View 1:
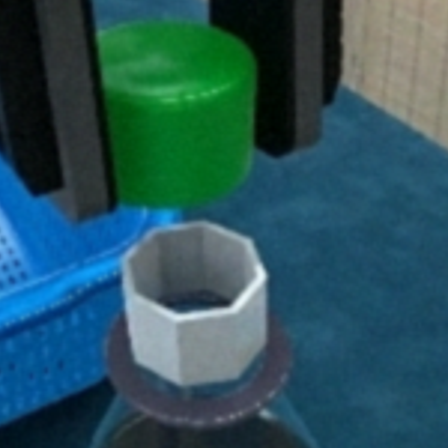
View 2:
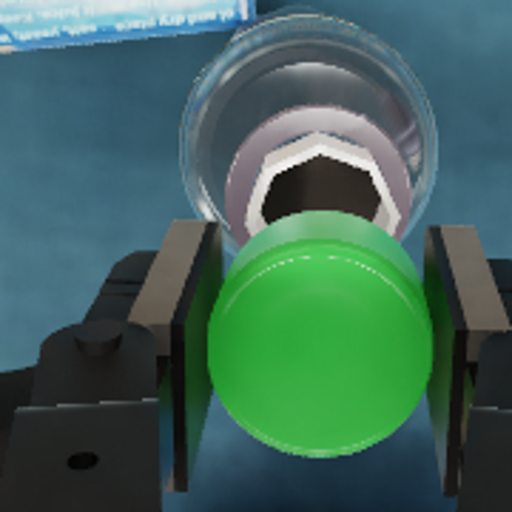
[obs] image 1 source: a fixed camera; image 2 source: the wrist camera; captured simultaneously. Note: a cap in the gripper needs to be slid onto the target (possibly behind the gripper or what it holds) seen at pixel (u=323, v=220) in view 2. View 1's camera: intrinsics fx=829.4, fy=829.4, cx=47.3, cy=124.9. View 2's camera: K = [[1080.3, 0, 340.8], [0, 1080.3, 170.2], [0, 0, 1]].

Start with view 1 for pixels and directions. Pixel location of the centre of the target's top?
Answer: (191, 267)

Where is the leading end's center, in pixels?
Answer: (159, 155)

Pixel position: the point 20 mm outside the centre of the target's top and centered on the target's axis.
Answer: (185, 174)

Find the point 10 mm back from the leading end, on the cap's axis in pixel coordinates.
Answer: (158, 104)

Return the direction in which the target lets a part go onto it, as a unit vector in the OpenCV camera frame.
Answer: [0.14, 0.83, 0.54]

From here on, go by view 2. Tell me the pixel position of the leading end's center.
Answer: (322, 310)

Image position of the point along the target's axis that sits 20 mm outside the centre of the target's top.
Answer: (328, 249)

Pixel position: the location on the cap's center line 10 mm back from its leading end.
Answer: (321, 331)

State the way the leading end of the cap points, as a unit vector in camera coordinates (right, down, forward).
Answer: [0.01, -0.18, 0.98]

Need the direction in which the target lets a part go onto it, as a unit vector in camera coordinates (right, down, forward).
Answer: [-0.06, -0.16, 0.98]

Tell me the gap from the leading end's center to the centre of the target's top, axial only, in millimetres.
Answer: 17 mm

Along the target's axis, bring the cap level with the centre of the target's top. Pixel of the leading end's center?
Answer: (318, 279)

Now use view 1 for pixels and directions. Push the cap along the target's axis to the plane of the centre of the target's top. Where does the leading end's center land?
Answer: (165, 233)

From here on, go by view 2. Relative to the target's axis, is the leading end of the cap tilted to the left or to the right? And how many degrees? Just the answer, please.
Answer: right, 4°

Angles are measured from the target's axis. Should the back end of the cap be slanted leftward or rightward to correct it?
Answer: It should be slanted rightward.

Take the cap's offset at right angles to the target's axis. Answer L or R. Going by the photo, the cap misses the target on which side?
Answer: L

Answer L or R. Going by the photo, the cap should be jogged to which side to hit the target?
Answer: R

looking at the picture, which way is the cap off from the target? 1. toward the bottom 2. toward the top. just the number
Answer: 1

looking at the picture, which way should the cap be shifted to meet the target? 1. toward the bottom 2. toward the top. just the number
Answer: 2
